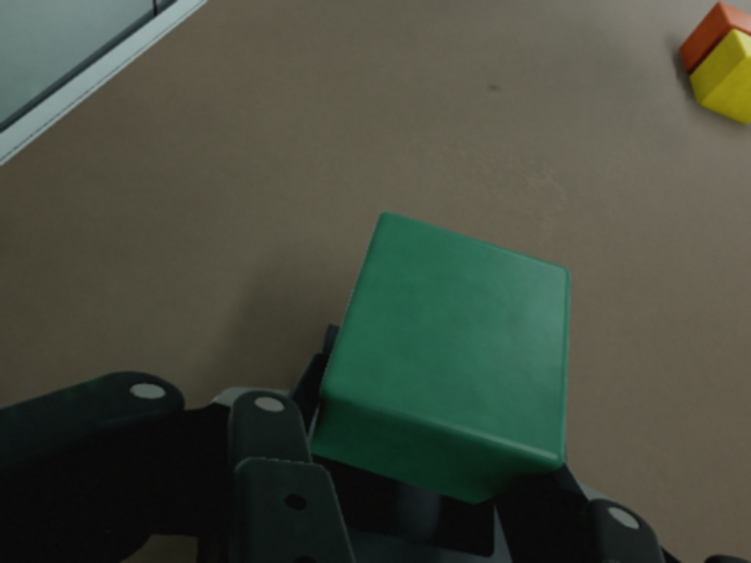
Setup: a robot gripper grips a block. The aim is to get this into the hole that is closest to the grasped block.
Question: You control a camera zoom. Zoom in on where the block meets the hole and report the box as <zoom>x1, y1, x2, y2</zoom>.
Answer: <zoom>240, 140, 660, 560</zoom>
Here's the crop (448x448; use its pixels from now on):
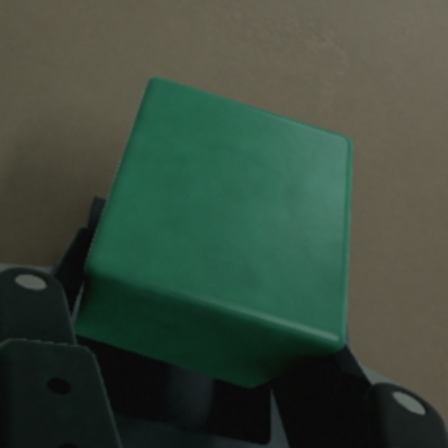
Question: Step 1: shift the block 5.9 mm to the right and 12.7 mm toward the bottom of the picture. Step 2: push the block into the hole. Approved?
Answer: Not yet. Swing the block's back end 6 degrees to the right and 2 degrees toward the top of the picture, pivoting on its leading end. Twist it 5 degrees anticlockwise, as seen from its back end. Then make that move, and push it straight in.
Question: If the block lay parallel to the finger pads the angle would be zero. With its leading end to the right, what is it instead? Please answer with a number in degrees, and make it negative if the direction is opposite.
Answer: 0
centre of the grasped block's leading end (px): (181,273)
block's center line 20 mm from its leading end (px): (199,247)
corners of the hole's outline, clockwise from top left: (121,230), (271,271), (270,446), (87,406)
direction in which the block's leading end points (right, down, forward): [-0.17, 0.53, 0.83]
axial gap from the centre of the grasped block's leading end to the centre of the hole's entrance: 10.3 mm
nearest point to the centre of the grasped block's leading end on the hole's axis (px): (203,320)
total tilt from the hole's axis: 7 degrees
